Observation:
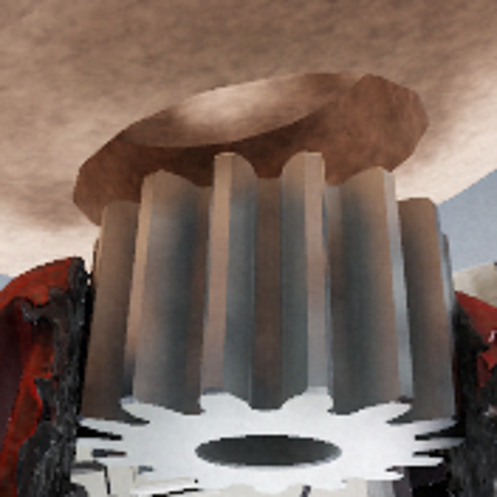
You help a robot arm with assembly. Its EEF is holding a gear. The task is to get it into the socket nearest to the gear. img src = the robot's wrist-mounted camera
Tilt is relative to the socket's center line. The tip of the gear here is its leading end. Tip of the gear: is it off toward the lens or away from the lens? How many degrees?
Away from the lens, 12°
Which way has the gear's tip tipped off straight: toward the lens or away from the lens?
Away from the lens, by 12°.
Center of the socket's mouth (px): [254, 171]
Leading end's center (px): [271, 249]
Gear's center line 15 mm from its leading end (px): [270, 365]
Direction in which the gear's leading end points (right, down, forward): [0.06, -0.73, 0.68]
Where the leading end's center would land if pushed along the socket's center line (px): [253, 178]
